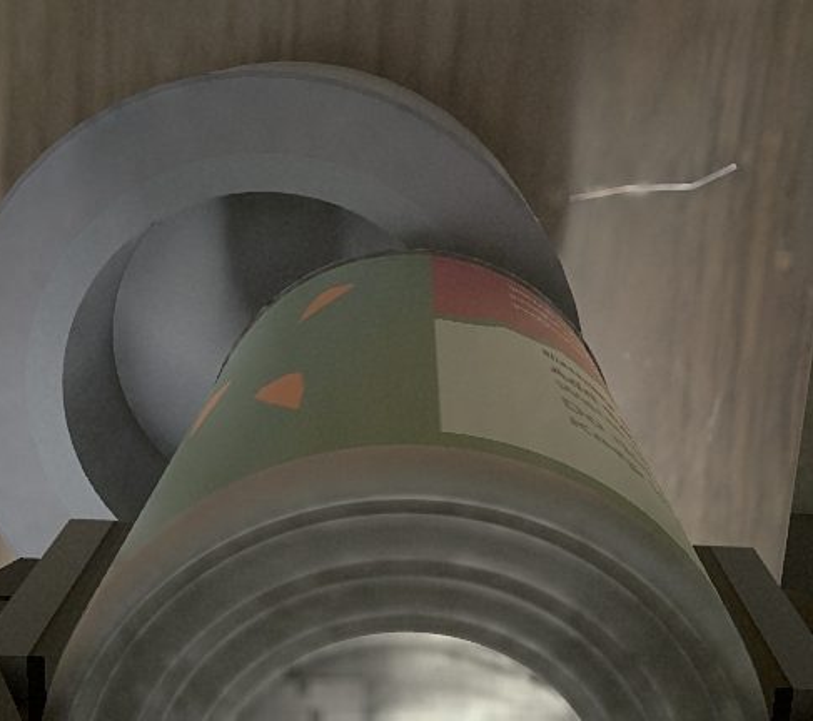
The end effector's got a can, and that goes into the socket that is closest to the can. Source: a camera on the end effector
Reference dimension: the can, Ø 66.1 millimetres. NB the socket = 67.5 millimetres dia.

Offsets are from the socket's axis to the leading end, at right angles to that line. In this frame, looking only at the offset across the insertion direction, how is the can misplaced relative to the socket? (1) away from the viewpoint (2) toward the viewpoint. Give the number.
1

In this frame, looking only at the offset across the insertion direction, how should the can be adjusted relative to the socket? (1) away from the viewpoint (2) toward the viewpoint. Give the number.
2

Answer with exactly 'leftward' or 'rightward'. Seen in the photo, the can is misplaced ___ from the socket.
rightward
